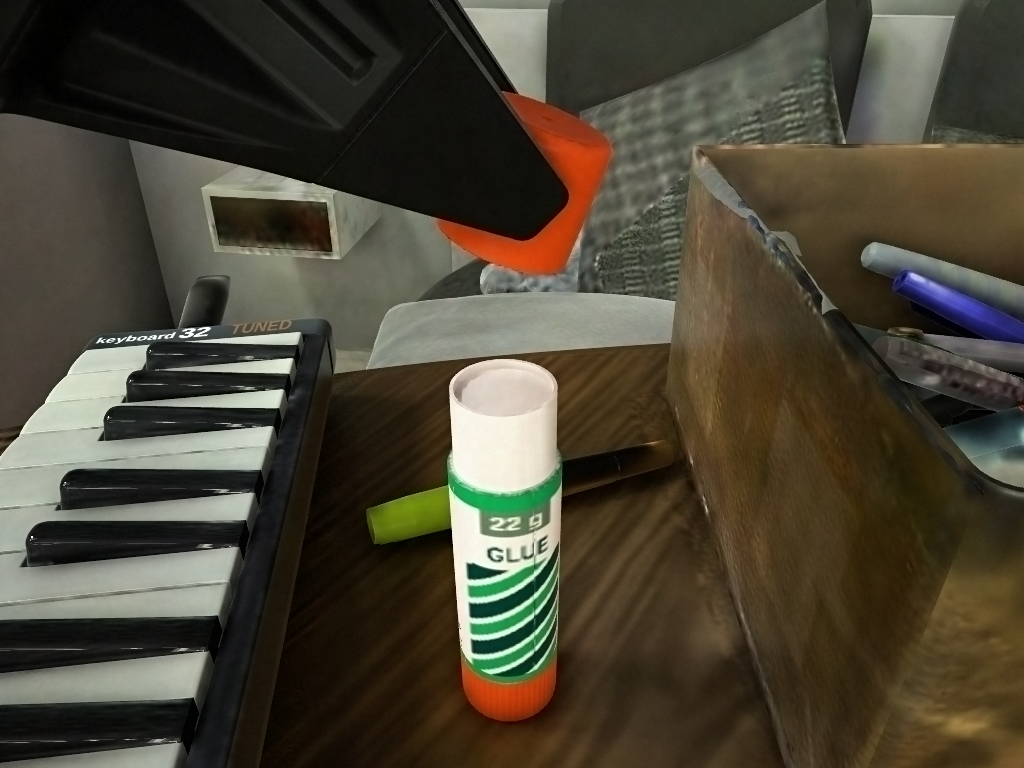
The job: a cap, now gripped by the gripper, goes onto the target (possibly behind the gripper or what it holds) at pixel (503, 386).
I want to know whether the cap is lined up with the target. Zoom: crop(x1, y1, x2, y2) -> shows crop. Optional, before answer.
crop(260, 60, 780, 580)
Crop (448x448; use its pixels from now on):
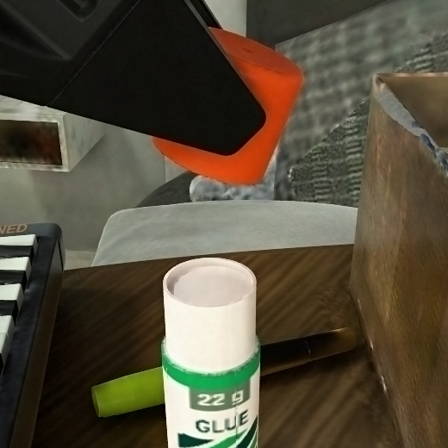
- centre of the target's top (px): (209, 280)
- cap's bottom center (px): (207, 154)
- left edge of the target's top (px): (162, 281)
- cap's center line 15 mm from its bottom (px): (232, 89)
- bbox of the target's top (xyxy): [162, 257, 256, 307]
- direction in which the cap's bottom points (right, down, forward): [-0.35, 0.80, 0.49]
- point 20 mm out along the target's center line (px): (208, 206)
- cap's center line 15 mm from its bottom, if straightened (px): (206, 84)
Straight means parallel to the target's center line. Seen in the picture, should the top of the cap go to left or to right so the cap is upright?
left
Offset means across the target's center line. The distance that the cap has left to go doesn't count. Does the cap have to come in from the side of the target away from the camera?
No
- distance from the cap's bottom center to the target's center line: 1.9 mm
